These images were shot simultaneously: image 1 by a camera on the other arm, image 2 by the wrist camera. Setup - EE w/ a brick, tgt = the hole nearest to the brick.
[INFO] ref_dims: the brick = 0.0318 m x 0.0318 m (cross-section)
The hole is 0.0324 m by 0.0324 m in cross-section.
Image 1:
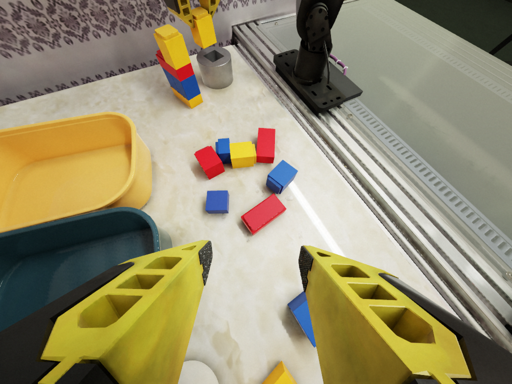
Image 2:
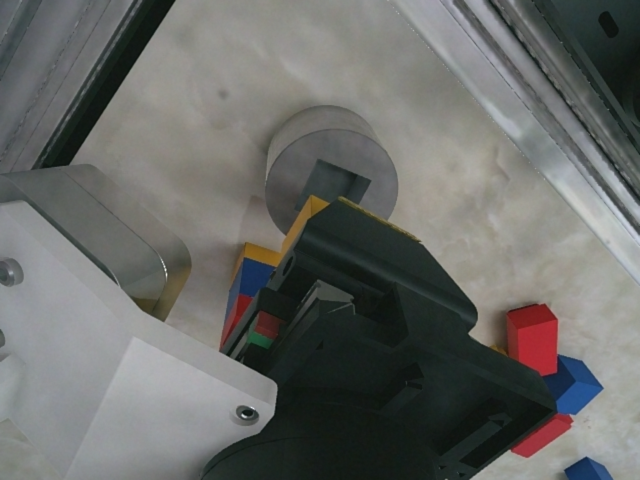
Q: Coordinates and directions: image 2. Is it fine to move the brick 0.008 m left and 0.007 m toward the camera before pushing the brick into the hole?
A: Not yet. That move goes the wrong way. Tilt the brick's rear end 3.4° right, pivoting on its leading end. Turn it 4.5° counterclockwise, as seen from its rear end. Move the brick 0.008 m right and 0.007 m toward the camera. Then guide it straight in.
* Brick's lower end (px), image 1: [205, 42]
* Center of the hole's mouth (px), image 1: [213, 56]
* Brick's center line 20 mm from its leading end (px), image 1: [202, 29]
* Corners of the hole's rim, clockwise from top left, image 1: [202, 55], [214, 49], [224, 56], [212, 62]
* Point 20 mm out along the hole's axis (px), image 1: [211, 44]
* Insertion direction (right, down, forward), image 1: [-0.02, 0.38, 0.92]
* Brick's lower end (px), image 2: [323, 232]
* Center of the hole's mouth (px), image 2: [332, 195]
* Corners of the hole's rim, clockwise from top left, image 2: [317, 158], [372, 180], [345, 228], [293, 209]
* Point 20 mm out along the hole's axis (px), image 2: [336, 212]
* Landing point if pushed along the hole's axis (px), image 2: [320, 209]
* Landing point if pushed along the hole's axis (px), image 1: [209, 57]
